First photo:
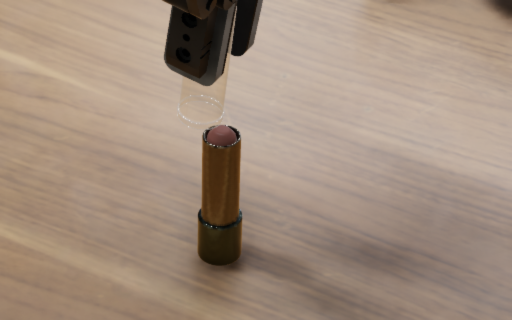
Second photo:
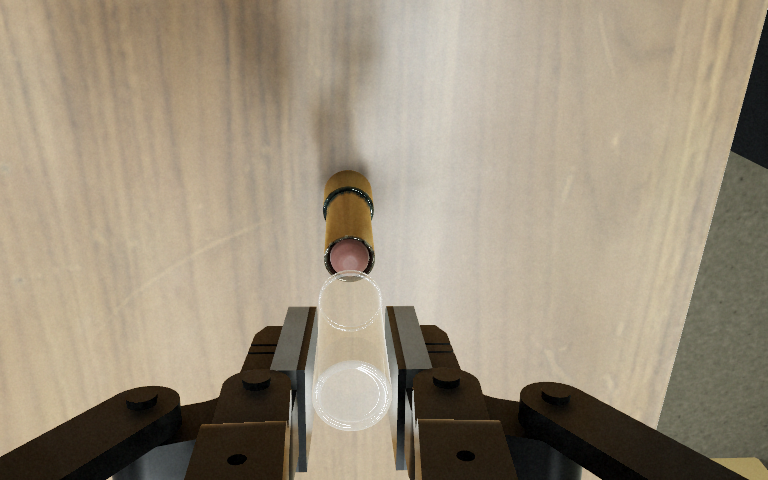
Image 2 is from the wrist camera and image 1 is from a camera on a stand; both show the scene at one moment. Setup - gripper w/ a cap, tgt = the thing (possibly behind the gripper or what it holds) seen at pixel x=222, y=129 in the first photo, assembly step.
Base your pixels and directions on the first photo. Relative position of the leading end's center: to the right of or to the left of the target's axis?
Left
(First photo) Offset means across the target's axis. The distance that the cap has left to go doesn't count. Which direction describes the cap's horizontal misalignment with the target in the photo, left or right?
Left
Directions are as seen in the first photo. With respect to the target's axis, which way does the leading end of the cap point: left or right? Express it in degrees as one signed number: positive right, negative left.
-5
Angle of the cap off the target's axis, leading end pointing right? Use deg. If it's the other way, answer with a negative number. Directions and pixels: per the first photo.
-5
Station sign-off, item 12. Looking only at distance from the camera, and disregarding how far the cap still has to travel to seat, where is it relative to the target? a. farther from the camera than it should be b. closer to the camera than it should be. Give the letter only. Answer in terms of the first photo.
a
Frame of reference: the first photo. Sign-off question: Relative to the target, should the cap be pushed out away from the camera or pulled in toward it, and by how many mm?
In toward the camera, 4.5 mm
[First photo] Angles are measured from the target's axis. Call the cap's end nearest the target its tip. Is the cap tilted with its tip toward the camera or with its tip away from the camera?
It's tilted 2° with its tip away from the camera.
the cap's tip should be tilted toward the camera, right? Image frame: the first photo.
yes
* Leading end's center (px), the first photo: (200, 115)
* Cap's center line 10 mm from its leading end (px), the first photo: (202, 95)
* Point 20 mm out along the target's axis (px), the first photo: (222, 86)
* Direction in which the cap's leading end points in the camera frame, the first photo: [-0.11, 0.77, 0.63]
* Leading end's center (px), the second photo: (350, 298)
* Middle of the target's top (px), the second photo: (349, 264)
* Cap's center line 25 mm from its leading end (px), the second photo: (351, 338)
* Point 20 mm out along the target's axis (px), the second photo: (350, 298)
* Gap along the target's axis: 3.0 mm
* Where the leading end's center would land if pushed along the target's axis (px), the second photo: (350, 293)
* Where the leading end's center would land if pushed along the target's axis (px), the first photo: (200, 122)
